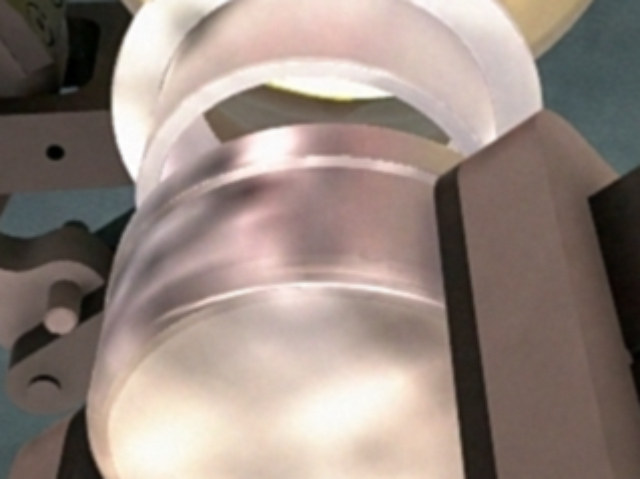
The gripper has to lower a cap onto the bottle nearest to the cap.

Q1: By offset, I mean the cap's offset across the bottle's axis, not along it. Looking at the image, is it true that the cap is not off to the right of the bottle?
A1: No
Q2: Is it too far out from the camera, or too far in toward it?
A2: Too far out from the camera, 0.6 mm.
